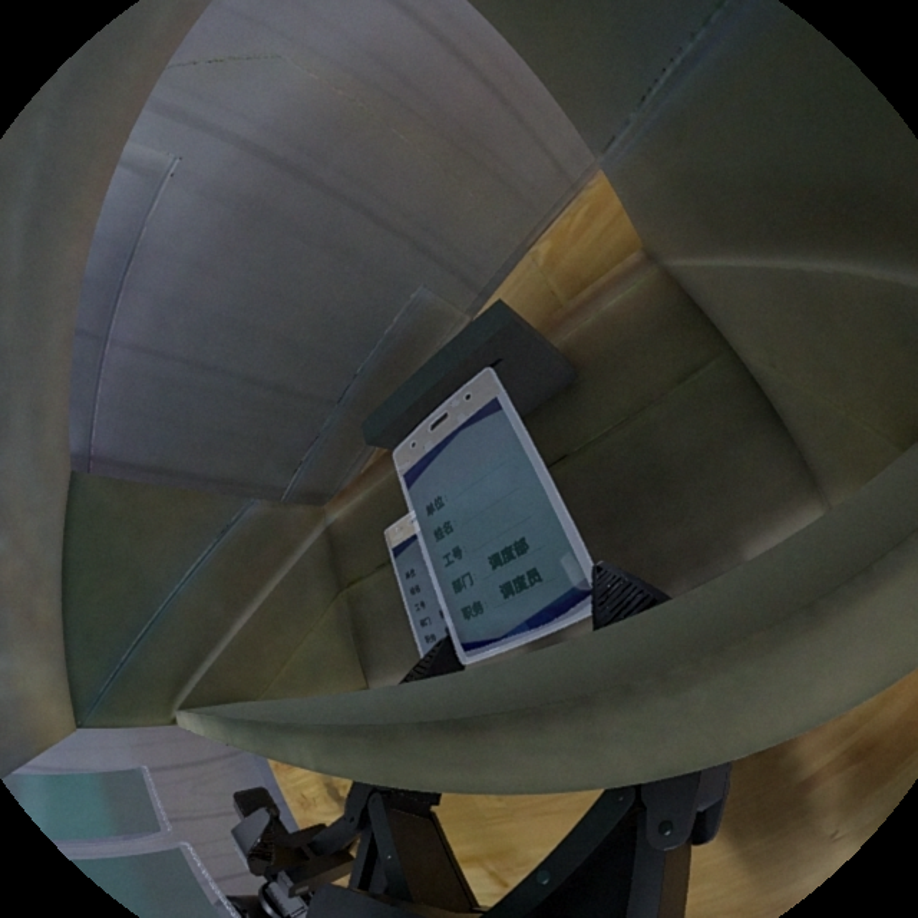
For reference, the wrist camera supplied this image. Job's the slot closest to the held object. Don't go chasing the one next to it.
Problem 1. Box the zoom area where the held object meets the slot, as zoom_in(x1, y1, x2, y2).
zoom_in(240, 280, 780, 820)
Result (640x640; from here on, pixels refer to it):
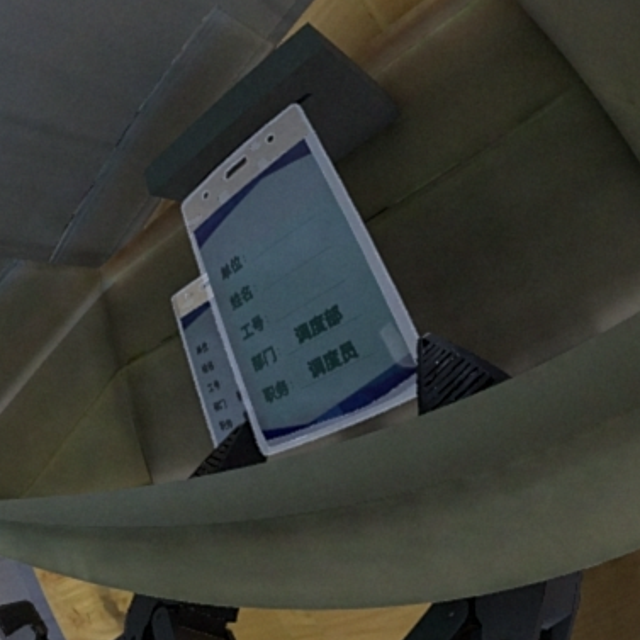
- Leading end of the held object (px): (232, 156)
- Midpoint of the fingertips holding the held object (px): (335, 369)
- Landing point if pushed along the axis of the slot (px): (225, 138)
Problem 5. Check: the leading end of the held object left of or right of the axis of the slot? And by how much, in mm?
Left, 8.3 mm
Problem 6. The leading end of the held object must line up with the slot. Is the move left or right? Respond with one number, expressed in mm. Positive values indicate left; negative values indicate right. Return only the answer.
-8.3
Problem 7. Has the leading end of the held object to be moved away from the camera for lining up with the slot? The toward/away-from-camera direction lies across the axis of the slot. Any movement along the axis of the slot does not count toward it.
Yes
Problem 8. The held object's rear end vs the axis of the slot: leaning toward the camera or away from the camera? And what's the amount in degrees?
Toward, 3°
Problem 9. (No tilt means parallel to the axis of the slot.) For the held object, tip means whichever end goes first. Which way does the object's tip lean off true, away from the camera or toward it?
Away
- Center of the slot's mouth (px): (247, 142)
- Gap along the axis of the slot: 10.3 mm
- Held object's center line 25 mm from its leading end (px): (250, 203)
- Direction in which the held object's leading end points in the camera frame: [-0.33, -0.81, 0.48]
